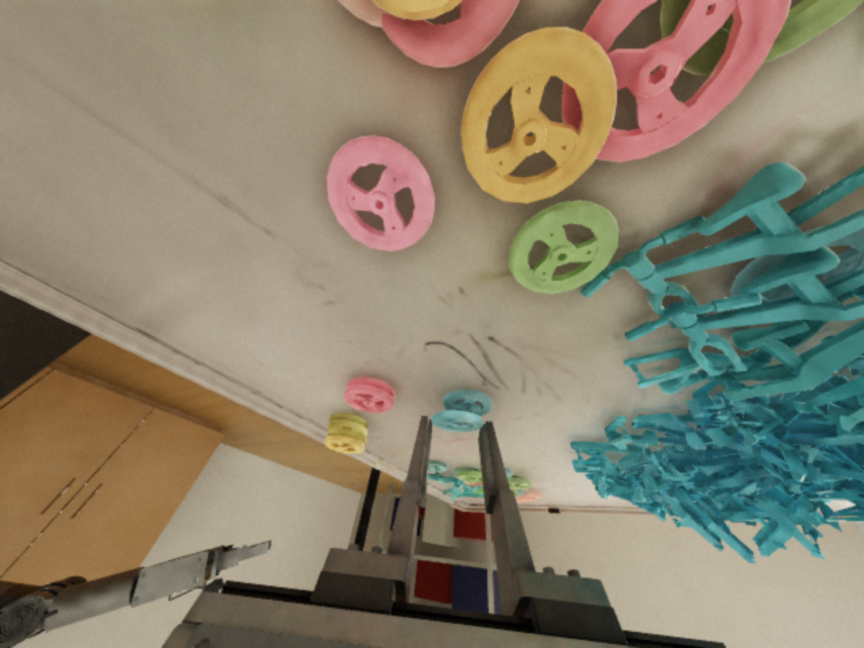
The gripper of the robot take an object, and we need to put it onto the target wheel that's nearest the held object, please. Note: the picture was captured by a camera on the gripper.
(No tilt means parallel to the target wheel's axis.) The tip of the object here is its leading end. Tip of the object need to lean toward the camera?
No

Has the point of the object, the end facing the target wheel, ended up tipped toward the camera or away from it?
Toward the camera

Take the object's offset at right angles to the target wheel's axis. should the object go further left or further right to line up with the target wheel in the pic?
further right

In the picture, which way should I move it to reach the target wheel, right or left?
right
